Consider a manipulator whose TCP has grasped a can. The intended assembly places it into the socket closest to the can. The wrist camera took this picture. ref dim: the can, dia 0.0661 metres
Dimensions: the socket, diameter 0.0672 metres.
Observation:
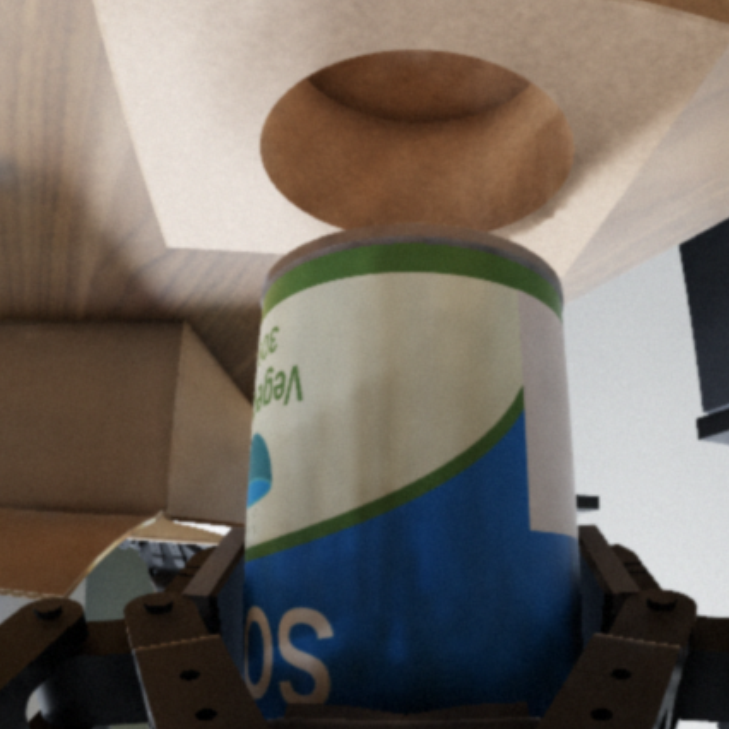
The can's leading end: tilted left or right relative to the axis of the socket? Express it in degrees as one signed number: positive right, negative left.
-1

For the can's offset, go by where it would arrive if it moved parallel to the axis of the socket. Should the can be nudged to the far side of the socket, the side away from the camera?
No

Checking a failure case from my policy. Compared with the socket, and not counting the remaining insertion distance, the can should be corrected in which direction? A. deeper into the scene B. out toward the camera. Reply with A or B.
B

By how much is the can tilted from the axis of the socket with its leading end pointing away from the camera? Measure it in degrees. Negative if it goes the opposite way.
+1
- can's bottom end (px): [412, 303]
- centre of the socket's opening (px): [416, 162]
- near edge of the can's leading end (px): [413, 222]
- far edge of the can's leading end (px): [411, 358]
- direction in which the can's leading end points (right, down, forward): [-0.01, -0.93, 0.37]
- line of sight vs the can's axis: 64°
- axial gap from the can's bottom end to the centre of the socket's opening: 25 mm
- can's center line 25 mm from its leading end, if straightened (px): [410, 412]
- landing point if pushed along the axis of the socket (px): [414, 208]
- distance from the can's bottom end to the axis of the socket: 18 mm
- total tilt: 1°
